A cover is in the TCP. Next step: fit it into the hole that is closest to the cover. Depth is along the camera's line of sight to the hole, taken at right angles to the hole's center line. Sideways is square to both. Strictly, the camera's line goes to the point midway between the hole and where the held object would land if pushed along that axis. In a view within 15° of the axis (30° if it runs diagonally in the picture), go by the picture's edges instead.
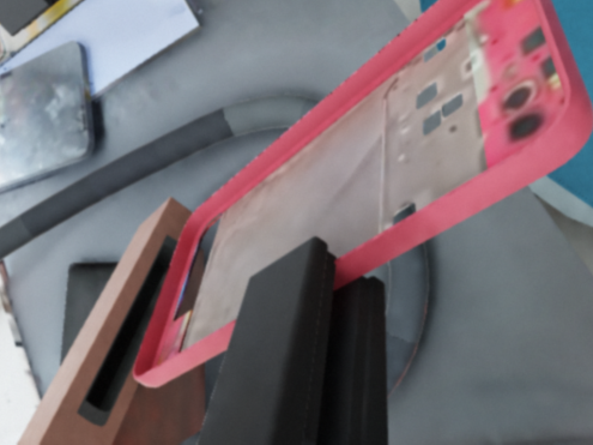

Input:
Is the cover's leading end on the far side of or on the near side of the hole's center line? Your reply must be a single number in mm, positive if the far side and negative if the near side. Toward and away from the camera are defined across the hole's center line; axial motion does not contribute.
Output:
-4.4
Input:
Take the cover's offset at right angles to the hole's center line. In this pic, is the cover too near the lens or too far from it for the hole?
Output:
Too near
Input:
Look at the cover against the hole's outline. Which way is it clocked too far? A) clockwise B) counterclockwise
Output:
B
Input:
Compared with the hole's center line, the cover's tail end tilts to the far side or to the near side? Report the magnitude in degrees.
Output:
1° to the far side
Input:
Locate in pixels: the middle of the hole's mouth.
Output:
(139, 319)
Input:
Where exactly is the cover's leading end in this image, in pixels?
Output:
(168, 296)
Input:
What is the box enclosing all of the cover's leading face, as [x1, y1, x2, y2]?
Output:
[130, 225, 198, 383]
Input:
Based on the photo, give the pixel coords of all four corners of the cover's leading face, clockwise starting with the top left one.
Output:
(183, 225), (198, 234), (149, 383), (130, 373)
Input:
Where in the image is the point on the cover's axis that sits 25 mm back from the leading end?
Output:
(206, 268)
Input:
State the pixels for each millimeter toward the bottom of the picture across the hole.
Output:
2.5
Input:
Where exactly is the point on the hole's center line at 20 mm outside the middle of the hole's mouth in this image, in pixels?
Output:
(163, 301)
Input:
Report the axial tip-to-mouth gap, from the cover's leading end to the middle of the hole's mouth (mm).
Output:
30.4
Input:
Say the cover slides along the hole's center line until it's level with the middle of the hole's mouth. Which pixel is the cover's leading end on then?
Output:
(130, 323)
